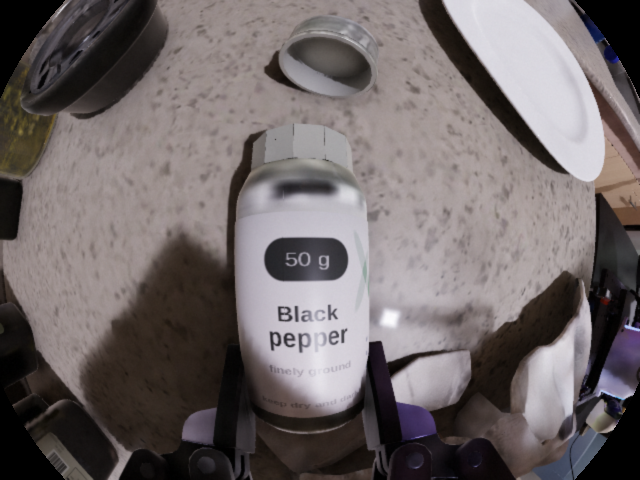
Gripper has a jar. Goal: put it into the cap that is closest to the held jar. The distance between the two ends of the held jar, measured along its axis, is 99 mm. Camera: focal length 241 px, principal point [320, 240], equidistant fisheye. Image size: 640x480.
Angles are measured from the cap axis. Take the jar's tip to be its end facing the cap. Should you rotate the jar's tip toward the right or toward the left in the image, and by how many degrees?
Toward the right, 14°

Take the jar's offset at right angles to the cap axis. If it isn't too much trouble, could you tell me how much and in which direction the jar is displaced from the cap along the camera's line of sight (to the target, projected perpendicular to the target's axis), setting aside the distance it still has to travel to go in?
4.5 mm away from the camera

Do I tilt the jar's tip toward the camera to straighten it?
Yes.

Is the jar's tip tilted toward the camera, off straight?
No.

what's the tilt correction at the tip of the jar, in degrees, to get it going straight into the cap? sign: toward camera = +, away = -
+7°
